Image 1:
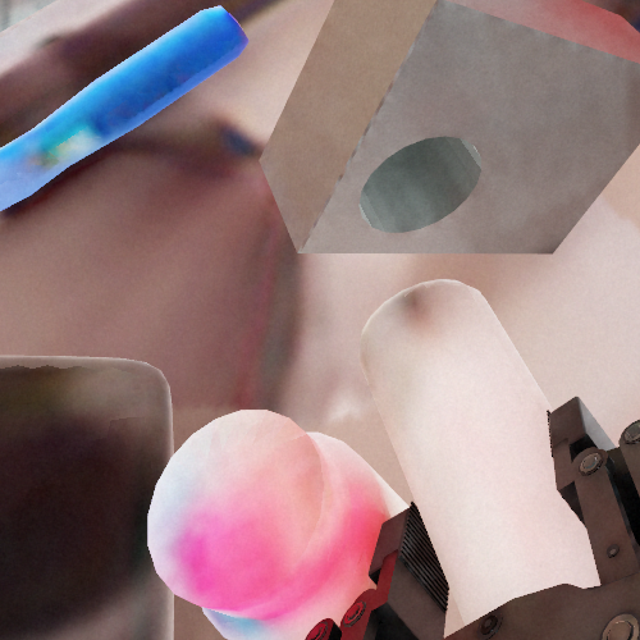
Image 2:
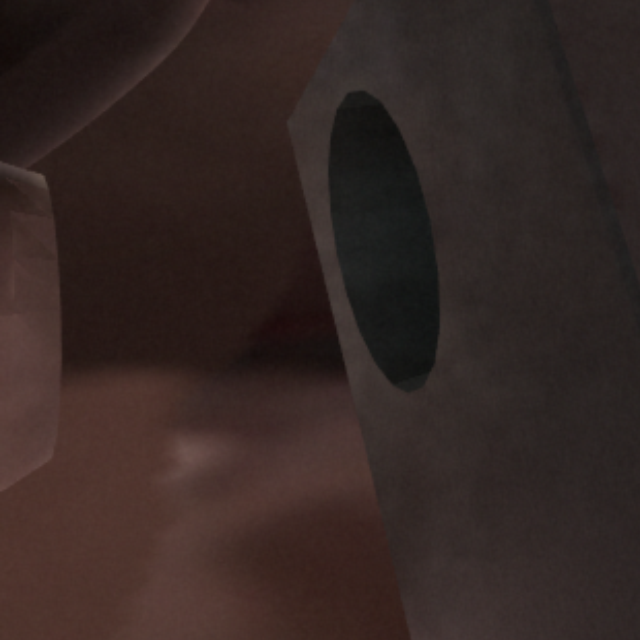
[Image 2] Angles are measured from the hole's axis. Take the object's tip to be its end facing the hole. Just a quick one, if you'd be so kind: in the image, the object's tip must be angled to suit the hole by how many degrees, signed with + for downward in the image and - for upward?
-6°
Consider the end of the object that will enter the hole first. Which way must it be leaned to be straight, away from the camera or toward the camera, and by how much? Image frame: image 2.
Toward the camera, 4°
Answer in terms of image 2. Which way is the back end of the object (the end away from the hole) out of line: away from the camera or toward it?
Toward it
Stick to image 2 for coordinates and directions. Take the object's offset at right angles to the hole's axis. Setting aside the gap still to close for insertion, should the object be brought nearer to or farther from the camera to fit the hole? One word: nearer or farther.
nearer
